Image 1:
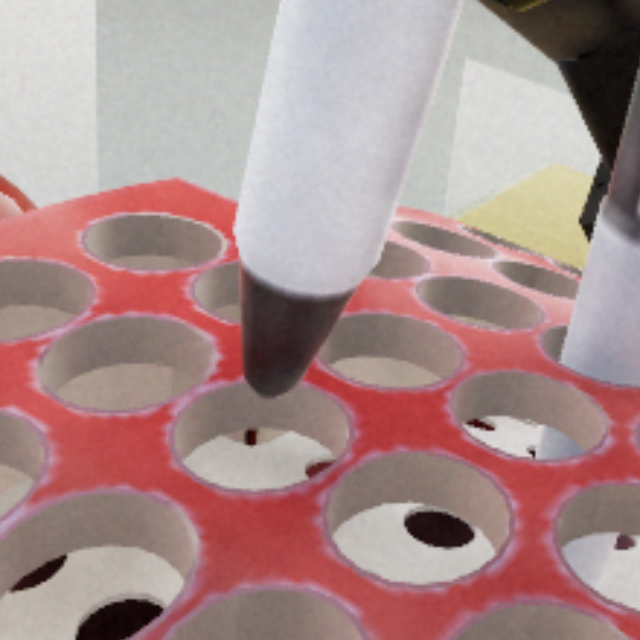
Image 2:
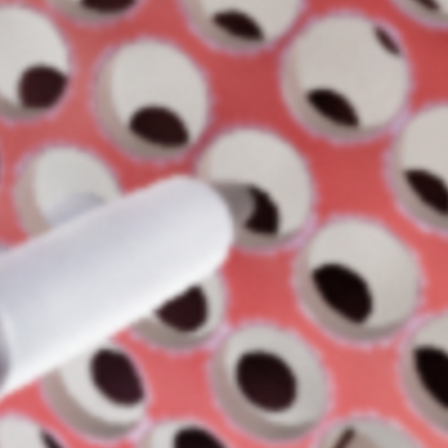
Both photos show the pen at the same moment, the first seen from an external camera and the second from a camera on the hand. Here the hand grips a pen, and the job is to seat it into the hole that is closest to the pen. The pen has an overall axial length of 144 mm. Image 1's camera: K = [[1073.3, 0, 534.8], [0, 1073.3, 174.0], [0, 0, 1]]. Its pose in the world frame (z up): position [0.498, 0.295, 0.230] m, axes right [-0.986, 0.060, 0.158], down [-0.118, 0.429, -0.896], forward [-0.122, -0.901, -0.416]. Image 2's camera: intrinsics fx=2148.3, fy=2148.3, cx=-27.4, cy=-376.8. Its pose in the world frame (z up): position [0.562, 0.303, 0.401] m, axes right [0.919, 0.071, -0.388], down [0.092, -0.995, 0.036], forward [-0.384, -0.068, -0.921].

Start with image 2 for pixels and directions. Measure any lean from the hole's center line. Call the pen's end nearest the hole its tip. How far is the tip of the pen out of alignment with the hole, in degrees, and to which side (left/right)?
9 degrees, right

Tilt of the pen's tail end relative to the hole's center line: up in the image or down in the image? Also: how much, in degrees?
Up, 2°

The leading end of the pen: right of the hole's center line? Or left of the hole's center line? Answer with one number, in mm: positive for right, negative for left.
0.0

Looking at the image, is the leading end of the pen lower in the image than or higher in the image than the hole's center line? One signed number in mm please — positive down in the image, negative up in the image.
-0.2
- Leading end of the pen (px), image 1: (268, 388)
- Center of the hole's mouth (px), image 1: (264, 433)
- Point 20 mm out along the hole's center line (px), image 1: (280, 202)
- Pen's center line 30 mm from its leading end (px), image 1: (366, 21)
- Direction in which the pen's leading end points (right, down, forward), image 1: [-0.31, 0.85, 0.42]
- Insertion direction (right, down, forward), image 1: [-0.16, 0.90, 0.42]
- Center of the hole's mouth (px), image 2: (252, 188)
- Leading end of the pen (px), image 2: (240, 197)
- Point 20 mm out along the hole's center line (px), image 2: (198, 243)
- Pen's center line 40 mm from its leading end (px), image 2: (58, 293)
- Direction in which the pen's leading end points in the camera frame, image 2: [0.52, 0.01, 0.85]
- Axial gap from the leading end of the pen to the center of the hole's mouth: 4.4 mm
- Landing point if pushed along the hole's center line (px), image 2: (251, 186)
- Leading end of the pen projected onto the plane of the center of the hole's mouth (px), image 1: (264, 435)

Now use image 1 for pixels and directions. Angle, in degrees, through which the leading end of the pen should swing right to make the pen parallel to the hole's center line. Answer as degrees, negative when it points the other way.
9

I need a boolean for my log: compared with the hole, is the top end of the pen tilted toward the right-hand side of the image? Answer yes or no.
yes
